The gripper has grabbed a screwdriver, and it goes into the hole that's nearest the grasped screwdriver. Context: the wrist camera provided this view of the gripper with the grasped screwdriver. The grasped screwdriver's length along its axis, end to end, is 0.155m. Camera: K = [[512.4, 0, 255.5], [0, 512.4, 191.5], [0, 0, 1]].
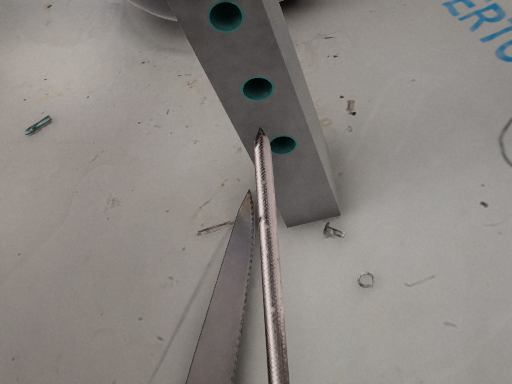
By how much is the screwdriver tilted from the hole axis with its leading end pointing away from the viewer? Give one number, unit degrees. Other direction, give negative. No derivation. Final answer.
-13

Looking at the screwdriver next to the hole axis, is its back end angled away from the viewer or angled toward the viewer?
Away

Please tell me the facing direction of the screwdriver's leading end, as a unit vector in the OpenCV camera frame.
[-0.05, -0.90, 0.43]

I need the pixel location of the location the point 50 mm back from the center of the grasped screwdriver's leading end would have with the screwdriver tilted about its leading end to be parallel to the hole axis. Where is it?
[273, 296]

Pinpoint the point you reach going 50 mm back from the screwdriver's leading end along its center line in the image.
[273, 314]

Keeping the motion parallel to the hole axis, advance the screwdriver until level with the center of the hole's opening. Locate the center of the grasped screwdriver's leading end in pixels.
[257, 83]

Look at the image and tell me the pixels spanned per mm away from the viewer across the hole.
2.7

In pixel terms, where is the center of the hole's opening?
[257, 89]

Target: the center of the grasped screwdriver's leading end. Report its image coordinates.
[260, 128]

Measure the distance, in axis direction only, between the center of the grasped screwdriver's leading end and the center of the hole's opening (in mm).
18.6 mm

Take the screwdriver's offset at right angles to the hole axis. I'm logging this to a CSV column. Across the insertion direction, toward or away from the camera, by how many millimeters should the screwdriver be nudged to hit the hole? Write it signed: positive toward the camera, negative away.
-2.1

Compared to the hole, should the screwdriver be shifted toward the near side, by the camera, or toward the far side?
Toward the far side, 2.1 mm.
